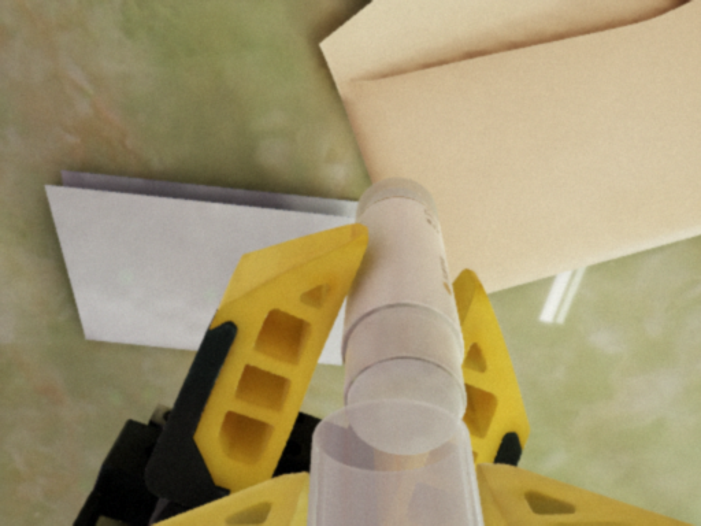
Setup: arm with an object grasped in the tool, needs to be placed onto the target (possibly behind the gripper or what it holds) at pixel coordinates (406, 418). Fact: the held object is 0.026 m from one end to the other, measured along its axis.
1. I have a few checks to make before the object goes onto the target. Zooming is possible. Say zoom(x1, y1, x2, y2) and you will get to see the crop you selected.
zoom(220, 216, 530, 526)
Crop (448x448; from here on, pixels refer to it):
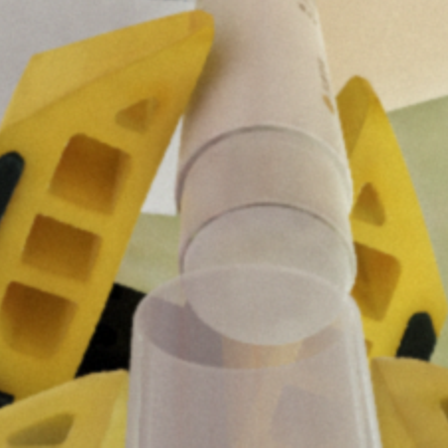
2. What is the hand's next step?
Tilt the object's back end 17 degrees towards the camera, pivoting on its leading end. Move the object 2.9 mm right and 2.6 mm away from the camera. Then slide it straight on.
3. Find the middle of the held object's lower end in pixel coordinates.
x=245, y=321
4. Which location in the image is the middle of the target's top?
x=268, y=292
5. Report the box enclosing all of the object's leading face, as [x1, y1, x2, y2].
[133, 261, 359, 371]
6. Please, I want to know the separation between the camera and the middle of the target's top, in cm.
10.5 cm
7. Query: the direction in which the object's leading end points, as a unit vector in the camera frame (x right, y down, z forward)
[0.00, -0.71, 0.70]
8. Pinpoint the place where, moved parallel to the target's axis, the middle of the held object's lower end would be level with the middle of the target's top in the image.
x=244, y=276
